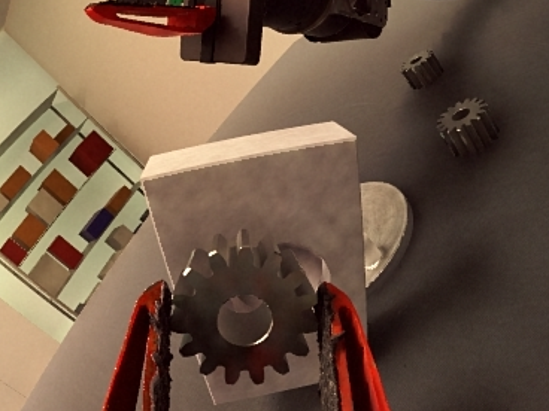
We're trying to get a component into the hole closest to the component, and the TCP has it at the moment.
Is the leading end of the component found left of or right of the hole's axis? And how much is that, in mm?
14.4 mm left

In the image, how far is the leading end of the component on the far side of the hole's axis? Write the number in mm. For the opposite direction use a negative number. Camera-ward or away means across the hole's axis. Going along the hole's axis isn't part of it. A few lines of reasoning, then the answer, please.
Leading end at (242, 291), hole at (281, 288)
Gap along the axis ≈ 38.2 mm
Pushed straight in, it lands at (234, 241)
Its miss has a component of 57.2 px closer to the camera
Scale that way ≈ 2.03 px/mm
Offset = 57.2 / 2.03 = 28.2 mm
=> -28.2

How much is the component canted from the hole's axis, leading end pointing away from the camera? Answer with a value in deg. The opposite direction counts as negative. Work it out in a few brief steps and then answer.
If it were straight, the component would be seen about 33° from end-on
It's seen about 19° from end-on
Its rear end leans 33 - 19 = 14° closer to the camera, so its leading end points farther from the camera
=> 14
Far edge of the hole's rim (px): (289, 327)
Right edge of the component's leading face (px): (305, 277)
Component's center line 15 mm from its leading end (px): (243, 308)
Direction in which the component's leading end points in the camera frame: [-0.11, -0.26, 0.96]
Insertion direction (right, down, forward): [-0.17, -0.48, 0.86]
